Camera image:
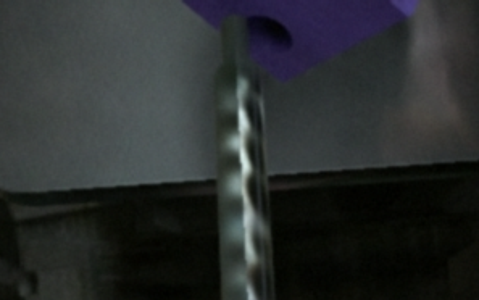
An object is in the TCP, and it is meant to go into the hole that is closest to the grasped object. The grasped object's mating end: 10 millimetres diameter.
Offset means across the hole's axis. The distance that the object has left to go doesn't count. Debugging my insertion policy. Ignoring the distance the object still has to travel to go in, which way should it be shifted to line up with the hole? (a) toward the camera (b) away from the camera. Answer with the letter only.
b

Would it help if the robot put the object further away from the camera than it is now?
Yes

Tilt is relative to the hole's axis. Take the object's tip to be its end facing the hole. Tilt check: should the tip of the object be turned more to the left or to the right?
right

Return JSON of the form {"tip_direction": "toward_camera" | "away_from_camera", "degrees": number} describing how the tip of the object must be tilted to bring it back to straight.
{"tip_direction": "toward_camera", "degrees": 8}

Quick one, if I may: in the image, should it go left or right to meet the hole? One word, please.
right
